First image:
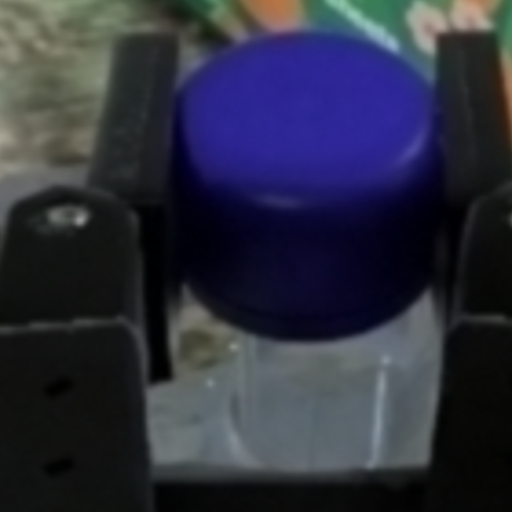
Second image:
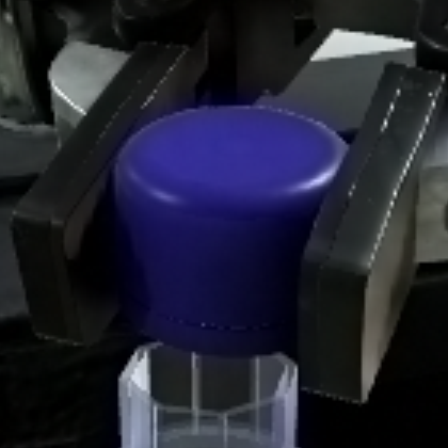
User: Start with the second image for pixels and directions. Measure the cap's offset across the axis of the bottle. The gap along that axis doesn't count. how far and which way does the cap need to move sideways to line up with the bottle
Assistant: 2.9 mm left
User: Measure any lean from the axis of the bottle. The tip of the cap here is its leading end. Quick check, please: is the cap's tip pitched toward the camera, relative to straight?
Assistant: No
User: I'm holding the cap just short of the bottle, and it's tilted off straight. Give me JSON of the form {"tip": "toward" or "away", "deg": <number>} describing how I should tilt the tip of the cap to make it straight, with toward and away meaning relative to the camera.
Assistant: {"tip": "toward", "deg": 5}
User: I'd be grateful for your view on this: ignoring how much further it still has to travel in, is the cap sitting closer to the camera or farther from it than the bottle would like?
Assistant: closer
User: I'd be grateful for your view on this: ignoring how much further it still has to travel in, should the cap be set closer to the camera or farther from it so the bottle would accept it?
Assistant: farther
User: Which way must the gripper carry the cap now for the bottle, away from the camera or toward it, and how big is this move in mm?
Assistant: Away from the camera, 2.7 mm.
